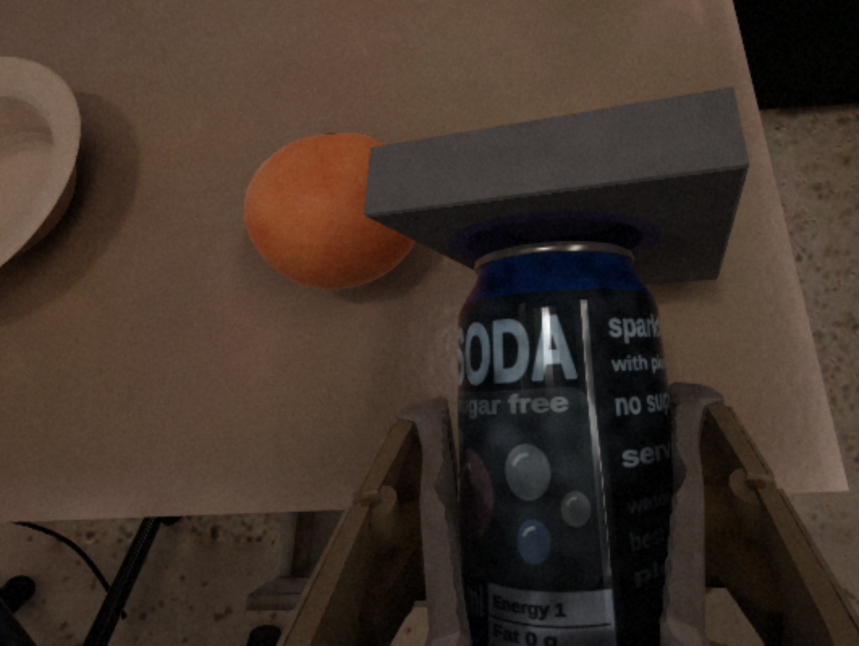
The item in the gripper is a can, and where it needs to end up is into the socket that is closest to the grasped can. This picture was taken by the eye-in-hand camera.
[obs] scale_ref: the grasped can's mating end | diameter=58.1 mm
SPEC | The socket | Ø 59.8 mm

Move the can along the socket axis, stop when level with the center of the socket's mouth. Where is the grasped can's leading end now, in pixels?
(553, 247)
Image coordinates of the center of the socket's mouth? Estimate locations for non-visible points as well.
(554, 244)
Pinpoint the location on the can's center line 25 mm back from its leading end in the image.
(558, 335)
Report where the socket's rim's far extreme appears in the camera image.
(554, 263)
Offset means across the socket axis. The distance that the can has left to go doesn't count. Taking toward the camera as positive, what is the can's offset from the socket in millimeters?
-5.2 mm
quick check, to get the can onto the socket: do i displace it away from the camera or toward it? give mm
toward the camera, 5.2 mm
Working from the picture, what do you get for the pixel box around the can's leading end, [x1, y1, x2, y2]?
[475, 240, 632, 275]
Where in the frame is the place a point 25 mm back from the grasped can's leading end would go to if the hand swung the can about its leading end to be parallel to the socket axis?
(557, 335)
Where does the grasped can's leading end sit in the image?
(553, 260)
